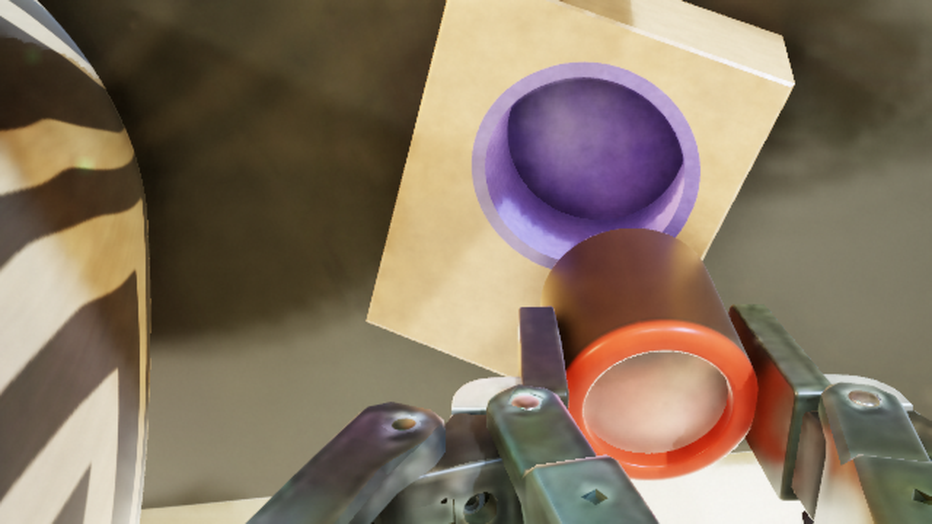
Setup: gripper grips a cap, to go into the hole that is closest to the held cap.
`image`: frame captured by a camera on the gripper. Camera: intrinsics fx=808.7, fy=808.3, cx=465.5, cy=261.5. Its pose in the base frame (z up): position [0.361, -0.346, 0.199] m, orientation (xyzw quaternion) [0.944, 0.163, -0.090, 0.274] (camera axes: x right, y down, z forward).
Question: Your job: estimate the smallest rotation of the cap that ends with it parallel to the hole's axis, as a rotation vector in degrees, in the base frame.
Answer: [3, -13, 0]

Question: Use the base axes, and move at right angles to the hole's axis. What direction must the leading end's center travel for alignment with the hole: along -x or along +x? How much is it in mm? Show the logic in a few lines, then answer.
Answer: Move right ≈ -15.9 mm, along [0.99, 0.14, 0.00]
Move farther from the camera ≈ -25.7 mm, along [0.14, -0.99, 0.00]
x: -15.9 × 0.99 + -25.7 × 0.14 = -19.3 mm
Answer: 19.3 mm -x

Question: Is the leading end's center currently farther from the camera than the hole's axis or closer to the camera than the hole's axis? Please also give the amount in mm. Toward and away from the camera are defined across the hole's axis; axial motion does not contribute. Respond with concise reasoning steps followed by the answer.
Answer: Leading end at [625, 302], hole at [582, 176]
Gap along the axis ≈ 5.0 mm
Pushed straight in, it lands at [627, 291]
Its miss has a component of 101.6 px farther from the camera
Scale that way ≈ 3.95 px/mm
Offset = 101.6 / 3.95 = 25.7 mm
Answer: 25.7 mm farther

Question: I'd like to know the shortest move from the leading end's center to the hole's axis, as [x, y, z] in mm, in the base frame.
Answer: [-19.4, 23.2, 0.0]

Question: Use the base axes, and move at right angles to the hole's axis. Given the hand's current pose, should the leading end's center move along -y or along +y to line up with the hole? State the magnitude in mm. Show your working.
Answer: Move right ≈ -15.9 mm, along [0.99, 0.14, 0.00]
Move farther from the camera ≈ -25.7 mm, along [0.14, -0.99, 0.00]
y: -15.9 × 0.14 + -25.7 × -0.99 = 23.2 mm
Answer: 23.2 mm +y
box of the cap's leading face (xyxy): [540, 226, 711, 370]
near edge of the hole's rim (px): [603, 79]
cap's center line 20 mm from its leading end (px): [638, 357]
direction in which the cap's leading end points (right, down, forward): [0.03, -0.51, 0.86]
